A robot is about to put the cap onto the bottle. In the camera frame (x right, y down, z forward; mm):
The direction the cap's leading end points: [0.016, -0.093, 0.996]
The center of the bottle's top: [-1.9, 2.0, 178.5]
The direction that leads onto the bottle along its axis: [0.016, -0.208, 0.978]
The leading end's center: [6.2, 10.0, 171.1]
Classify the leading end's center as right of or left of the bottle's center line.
right
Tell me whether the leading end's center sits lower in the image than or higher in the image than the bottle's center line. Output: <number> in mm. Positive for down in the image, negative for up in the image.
6.2
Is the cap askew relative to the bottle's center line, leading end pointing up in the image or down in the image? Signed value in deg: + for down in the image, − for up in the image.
7
